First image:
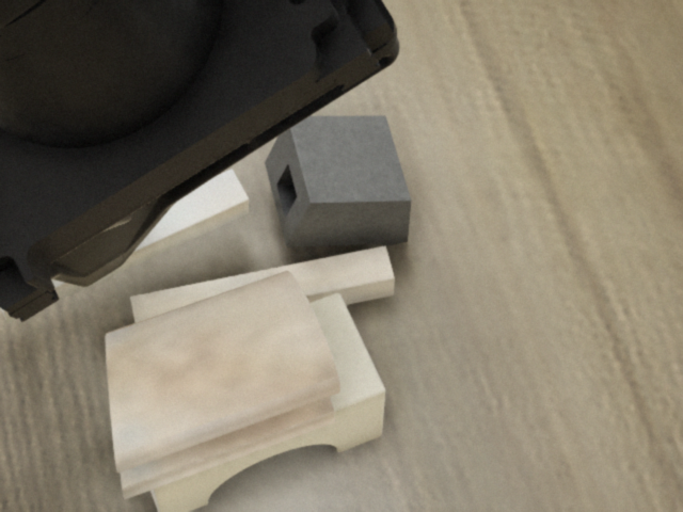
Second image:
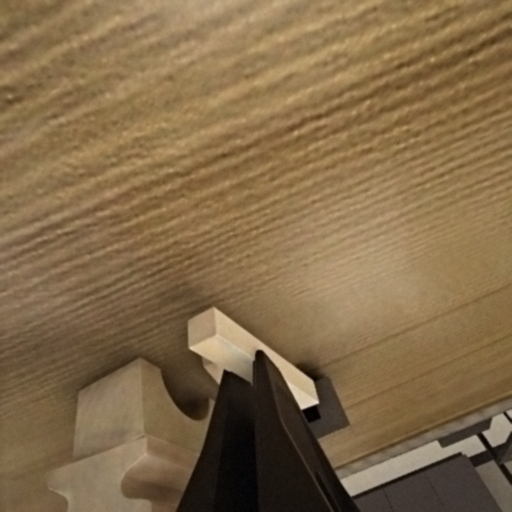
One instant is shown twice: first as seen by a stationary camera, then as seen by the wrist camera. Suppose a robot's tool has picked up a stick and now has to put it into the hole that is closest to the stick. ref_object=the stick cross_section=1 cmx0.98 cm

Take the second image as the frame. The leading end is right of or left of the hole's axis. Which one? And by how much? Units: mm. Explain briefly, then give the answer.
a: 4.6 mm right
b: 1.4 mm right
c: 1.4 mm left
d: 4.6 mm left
Leading end at (305, 395), hole at (304, 410)
Gap along the axis ≈ 10.9 mm
Pushed straight in, it lands at (307, 397)
Its miss has a component of 3.2 px right
Scale that way ≈ 2.31 px/mm
Offset = 3.2 / 2.31 = 1.4 mm
Answer: b
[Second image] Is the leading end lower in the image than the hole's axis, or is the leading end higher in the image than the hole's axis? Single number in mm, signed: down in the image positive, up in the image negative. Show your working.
Leading end at (305, 395), hole at (304, 410)
Gap along the axis ≈ 10.9 mm
Pushed straight in, it lands at (307, 397)
Its miss has a component of 13.2 px up in the image
Scale that way ≈ 2.48 px/mm
Offset = 13.2 / 2.48 = 5.3 mm
Answer: -5.3
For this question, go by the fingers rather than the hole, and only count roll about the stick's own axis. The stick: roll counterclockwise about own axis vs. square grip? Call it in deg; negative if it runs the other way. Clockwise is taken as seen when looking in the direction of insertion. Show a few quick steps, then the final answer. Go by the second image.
Across its leading end, its midline runs from (294, 399) to (316, 391)
Square in the fingers, that would run from (295, 400) to (316, 391)
So it's rolled about 1° clockwise
Answer: -1
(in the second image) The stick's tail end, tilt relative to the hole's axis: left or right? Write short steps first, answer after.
Leading end at (305, 395)
50 mm back along its center line: (238, 351)
If it were straight, that would be at (293, 384)
The difference has a component of 56.8 px left
At about 3.23 px/mm, that's 56.8 / 3.23 = 17.6 mm
Its tail end leans asin(17.6 / 50) = 21° that way, so its leading end points right
Answer: left
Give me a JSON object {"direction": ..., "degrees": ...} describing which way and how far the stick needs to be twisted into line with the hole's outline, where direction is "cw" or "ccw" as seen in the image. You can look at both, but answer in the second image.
{"direction": "ccw", "degrees": 5}
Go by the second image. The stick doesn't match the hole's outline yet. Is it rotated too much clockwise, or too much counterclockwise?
It's rotated too much clockwise.
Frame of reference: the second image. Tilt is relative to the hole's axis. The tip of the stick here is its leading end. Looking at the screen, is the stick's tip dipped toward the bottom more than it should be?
Yes
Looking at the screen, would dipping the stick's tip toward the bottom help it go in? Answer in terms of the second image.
No
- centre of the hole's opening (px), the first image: (286, 190)
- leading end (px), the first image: (240, 190)
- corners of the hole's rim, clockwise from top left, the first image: (288, 163), (297, 196), (285, 218), (276, 185)
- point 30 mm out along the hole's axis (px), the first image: (178, 193)
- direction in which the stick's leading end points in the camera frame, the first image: [0.88, -0.42, 0.22]
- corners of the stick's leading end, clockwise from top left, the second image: (292, 388), (313, 379), (319, 403), (297, 411)
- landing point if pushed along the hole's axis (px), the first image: (279, 190)
